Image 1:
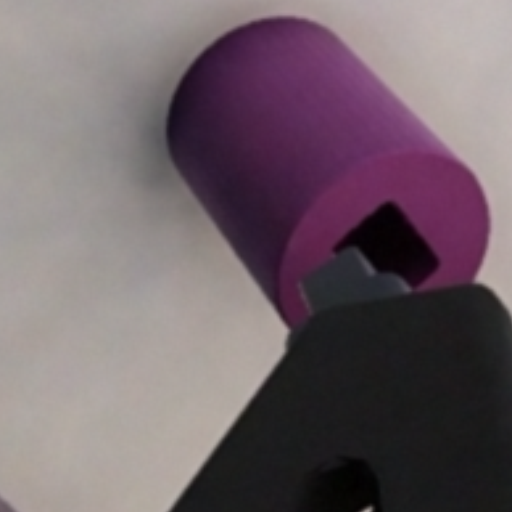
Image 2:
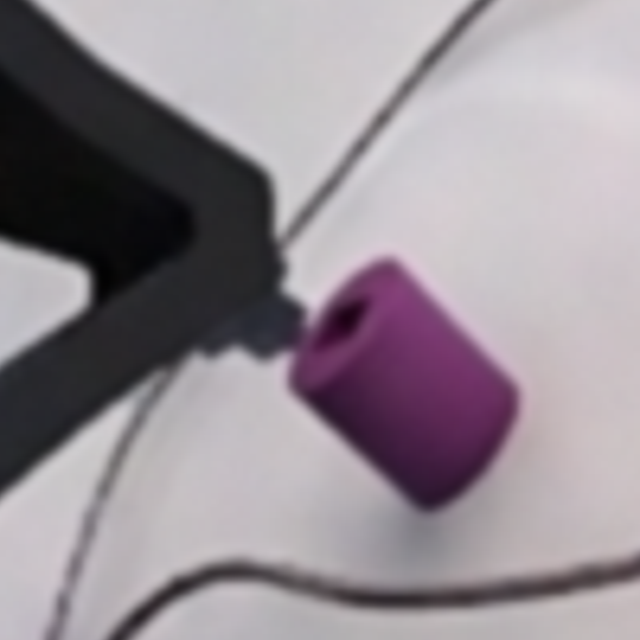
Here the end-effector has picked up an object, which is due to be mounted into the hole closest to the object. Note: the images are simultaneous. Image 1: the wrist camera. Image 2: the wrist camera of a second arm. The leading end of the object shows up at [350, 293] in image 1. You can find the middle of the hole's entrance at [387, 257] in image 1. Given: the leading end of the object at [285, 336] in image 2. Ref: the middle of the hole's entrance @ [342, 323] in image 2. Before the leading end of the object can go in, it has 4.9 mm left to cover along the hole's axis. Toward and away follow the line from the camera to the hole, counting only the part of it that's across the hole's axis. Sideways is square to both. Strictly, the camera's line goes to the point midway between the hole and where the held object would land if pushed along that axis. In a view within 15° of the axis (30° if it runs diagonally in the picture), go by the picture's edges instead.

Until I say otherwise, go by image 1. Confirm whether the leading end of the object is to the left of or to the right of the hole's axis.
Left

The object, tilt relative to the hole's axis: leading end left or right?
Right

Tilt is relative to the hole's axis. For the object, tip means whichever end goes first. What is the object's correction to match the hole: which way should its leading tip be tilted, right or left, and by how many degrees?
Left, 9 degrees

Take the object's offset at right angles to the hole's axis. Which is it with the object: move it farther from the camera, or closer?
Move it farther from the camera, 4.3 mm.

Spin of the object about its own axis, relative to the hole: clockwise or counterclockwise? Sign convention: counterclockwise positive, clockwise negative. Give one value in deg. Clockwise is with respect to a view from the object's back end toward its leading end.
1
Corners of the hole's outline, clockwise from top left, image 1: [328, 249], [391, 196], [443, 264], [383, 316]
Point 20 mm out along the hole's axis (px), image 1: [508, 401]
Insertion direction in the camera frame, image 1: [-0.44, -0.40, 0.81]
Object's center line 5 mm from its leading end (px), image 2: [258, 317]
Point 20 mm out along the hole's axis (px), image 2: [245, 224]
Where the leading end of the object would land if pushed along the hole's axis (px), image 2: [309, 359]
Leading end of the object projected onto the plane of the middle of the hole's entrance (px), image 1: [324, 260]

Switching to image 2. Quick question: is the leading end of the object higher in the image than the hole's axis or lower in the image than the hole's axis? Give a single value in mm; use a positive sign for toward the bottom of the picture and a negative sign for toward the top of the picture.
5.8

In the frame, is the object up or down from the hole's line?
It's down from the line in the frame.

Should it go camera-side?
Yes.

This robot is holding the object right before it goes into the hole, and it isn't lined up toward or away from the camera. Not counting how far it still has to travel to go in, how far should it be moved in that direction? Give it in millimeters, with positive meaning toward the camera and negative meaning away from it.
+1.4 mm
